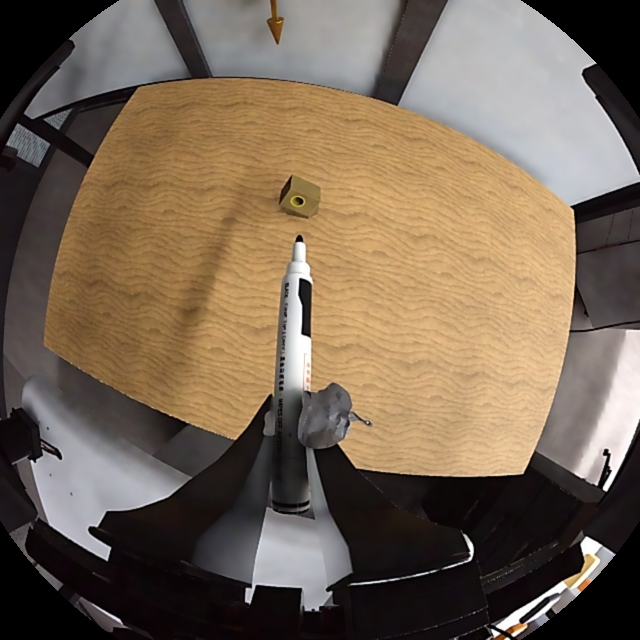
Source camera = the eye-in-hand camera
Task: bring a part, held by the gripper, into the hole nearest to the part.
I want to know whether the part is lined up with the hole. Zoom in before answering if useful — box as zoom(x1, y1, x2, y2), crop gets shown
zoom(220, 180, 360, 320)
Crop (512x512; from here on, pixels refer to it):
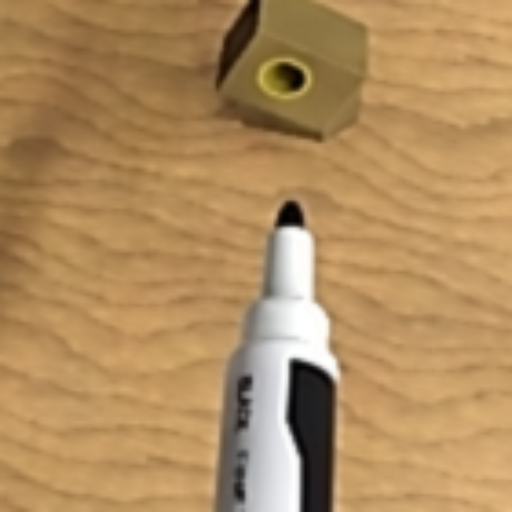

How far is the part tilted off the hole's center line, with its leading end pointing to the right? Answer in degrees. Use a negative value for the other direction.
0

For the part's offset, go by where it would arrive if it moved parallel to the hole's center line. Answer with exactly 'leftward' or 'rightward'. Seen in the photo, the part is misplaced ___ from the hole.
rightward

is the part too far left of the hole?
no

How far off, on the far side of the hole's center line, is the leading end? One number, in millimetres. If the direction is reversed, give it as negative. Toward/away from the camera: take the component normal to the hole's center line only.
-3.7
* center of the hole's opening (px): (284, 78)
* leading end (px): (291, 202)
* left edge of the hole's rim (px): (261, 77)
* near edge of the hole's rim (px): (285, 62)
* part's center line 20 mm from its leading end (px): (284, 315)
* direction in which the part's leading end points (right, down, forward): [0.01, -0.93, 0.37]
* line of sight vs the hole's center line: 42°
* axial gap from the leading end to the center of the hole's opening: 31.2 mm
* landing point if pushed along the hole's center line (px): (301, 63)
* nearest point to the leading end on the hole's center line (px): (273, 217)
